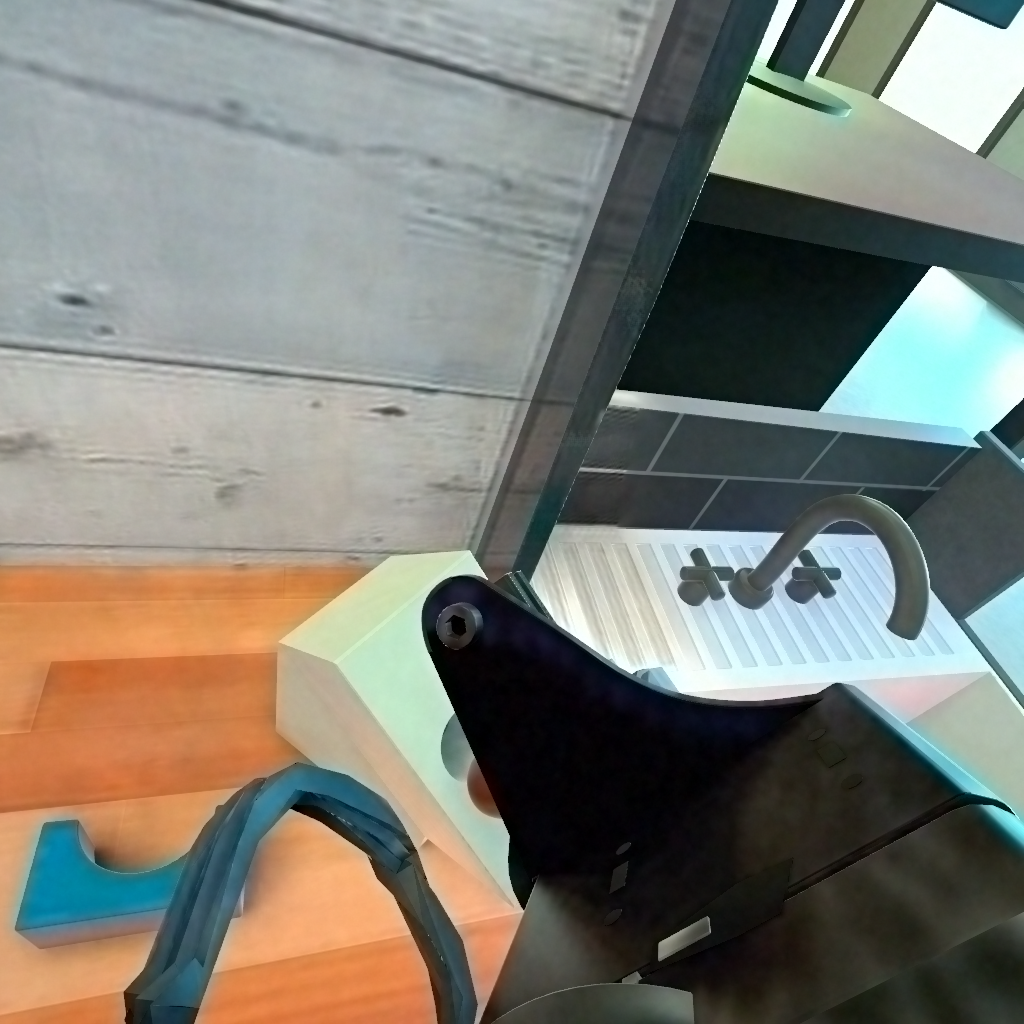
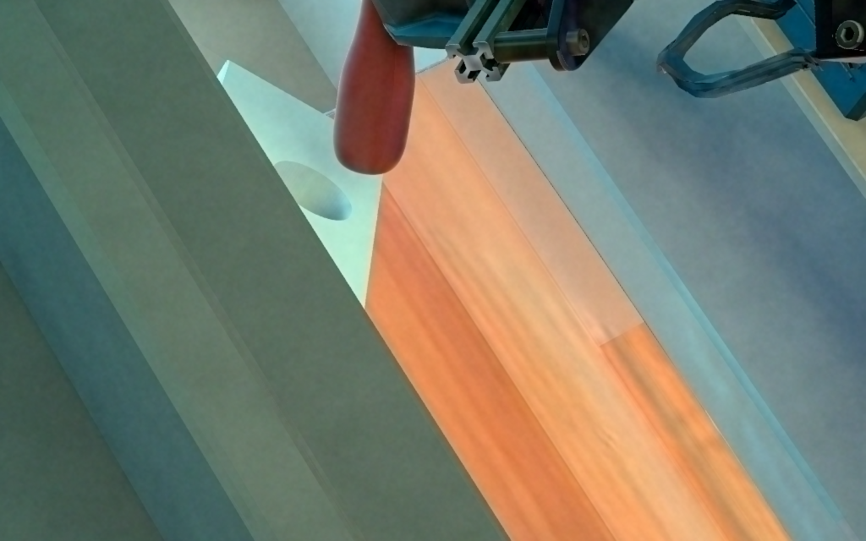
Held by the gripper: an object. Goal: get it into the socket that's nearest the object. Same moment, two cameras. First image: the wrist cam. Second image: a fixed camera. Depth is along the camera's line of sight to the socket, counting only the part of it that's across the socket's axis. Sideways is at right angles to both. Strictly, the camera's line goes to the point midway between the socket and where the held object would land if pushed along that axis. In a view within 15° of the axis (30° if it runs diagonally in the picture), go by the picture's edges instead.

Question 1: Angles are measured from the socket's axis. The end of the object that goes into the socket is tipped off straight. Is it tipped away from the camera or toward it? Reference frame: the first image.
toward
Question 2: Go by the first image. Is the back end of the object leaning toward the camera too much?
No
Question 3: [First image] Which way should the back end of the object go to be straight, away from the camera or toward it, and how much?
Toward the camera, 6 degrees.
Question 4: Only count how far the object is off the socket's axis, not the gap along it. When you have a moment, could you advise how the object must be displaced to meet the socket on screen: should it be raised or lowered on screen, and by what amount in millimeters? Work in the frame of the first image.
Raised, 9 mm
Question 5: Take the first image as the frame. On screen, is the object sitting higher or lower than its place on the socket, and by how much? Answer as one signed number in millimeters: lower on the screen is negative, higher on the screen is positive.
-9 mm
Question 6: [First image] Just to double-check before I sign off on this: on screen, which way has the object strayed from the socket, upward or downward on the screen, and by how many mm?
Downward, 9 mm
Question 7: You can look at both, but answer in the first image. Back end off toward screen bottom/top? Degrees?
Toward screen top, 23°
